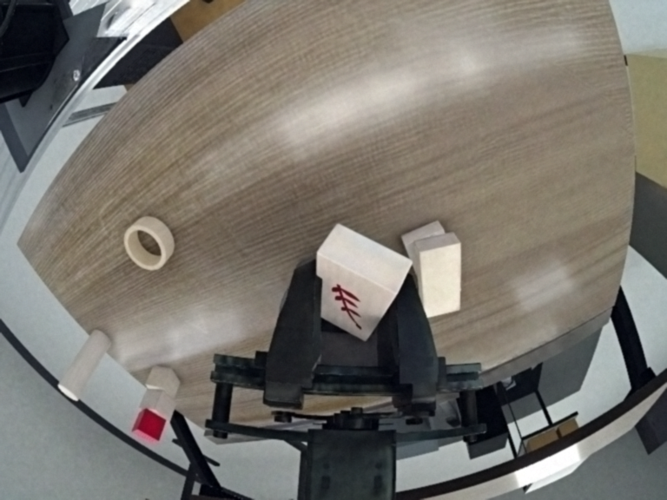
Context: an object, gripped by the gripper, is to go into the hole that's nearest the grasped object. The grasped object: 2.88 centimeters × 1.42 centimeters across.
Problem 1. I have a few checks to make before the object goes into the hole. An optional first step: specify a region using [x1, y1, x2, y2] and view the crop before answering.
[270, 210, 420, 360]
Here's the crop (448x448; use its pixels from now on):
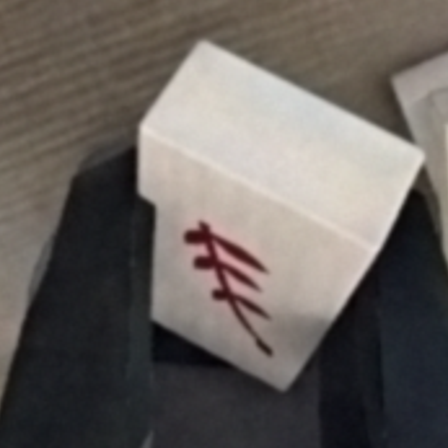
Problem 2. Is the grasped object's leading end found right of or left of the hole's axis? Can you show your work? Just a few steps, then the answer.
Leading end at [229, 317], hole at [217, 316]
Gap along the axis ≈ 1.7 mm
Pushed straight in, it lands at [228, 321]
Its miss has a component of 11.5 px right
Scale that way ≈ 5.89 px/mm
Offset = 11.5 / 5.89 = 2.0 mm
Answer: Right
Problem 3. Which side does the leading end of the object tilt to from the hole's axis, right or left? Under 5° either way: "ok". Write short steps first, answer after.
Leading end at [229, 317]
50 mm back along its center line: [271, 182]
If it were straight, that would be at [274, 177]
The difference has a component of 1.4 px left
At about 8.49 px/mm, that's 1.4 / 8.49 = 0.2 mm
Its tail end leans asin(0.2 / 50) = 0° that way
Answer: ok
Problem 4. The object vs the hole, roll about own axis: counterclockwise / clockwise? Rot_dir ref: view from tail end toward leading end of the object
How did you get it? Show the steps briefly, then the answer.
Across its leading end, its midline runs from [155, 277] to [304, 358]
Matched to the hole, that would run from [143, 312] to [313, 322]
So it's rolled about 27° clockwise
Answer: Clockwise
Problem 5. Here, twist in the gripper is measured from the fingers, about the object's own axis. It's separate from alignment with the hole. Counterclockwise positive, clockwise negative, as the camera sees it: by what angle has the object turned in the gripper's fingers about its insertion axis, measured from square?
-27°
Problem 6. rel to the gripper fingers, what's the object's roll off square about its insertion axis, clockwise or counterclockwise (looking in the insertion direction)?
clockwise
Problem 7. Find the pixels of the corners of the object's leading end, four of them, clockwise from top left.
[175, 244], [322, 323], [285, 393], [134, 310]
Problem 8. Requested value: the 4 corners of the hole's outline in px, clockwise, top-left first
[125, 261], [311, 273], [311, 371], [117, 360]
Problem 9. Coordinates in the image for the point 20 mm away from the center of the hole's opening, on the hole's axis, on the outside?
[230, 272]
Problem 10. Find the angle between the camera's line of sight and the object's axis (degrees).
19°
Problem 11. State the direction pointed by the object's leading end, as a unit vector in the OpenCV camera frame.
[-0.06, 0.52, 0.85]
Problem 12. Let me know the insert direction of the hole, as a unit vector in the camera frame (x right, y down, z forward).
[-0.07, 0.53, 0.85]
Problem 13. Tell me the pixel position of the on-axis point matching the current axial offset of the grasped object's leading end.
[218, 313]
